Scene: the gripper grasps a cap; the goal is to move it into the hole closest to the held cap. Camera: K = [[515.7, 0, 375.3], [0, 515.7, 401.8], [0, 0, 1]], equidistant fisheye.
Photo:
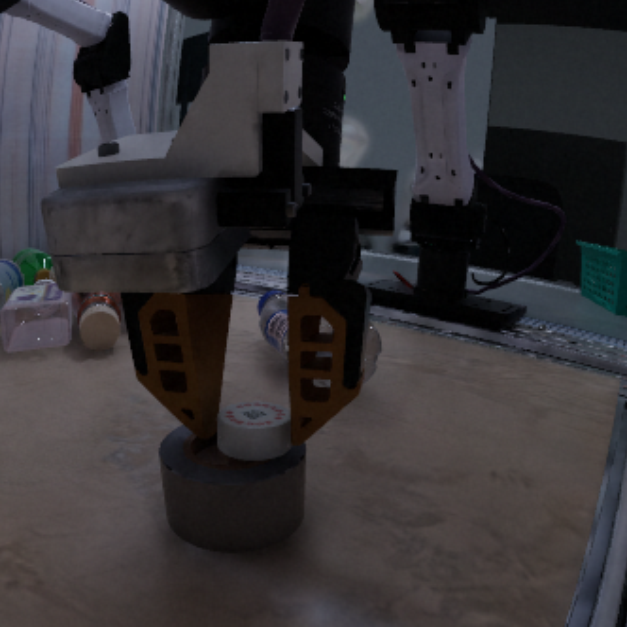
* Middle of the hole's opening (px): (232,444)
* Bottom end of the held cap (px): (254,443)
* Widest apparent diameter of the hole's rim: 83 px
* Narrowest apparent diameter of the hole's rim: 39 px
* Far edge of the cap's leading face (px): (253,428)
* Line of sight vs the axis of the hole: 63°
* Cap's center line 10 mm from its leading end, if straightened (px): (254,420)
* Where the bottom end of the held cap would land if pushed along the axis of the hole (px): (254,444)
